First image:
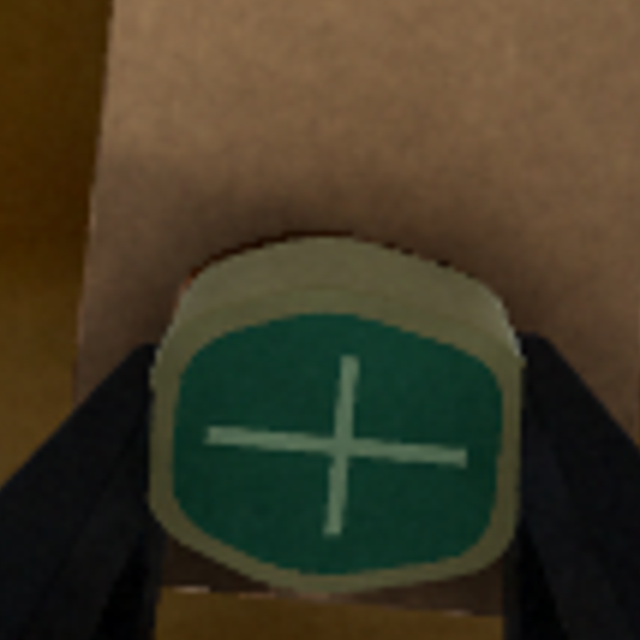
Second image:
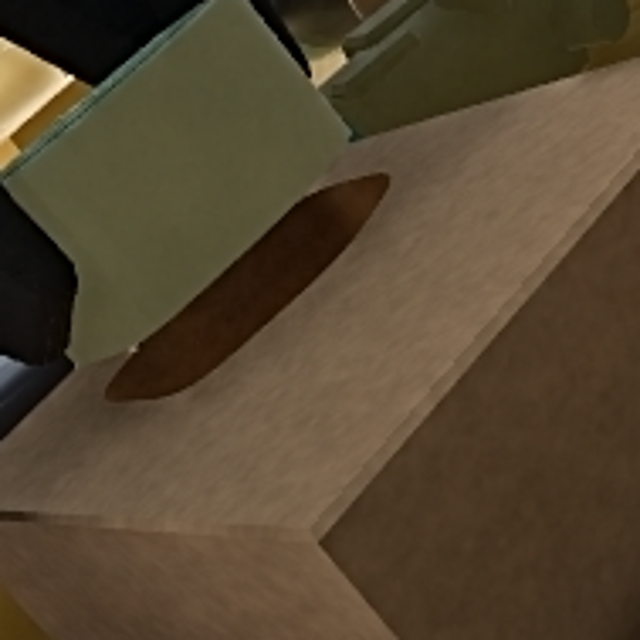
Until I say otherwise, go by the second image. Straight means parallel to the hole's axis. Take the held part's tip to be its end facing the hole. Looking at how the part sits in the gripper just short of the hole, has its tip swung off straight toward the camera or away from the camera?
Its tip has swung 5° toward the camera.
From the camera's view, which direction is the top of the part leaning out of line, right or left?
Left
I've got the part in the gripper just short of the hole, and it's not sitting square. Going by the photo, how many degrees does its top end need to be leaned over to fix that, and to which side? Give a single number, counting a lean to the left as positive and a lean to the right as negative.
-2°
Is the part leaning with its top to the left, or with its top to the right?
Top to the left
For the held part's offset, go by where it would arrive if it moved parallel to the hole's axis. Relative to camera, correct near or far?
Far
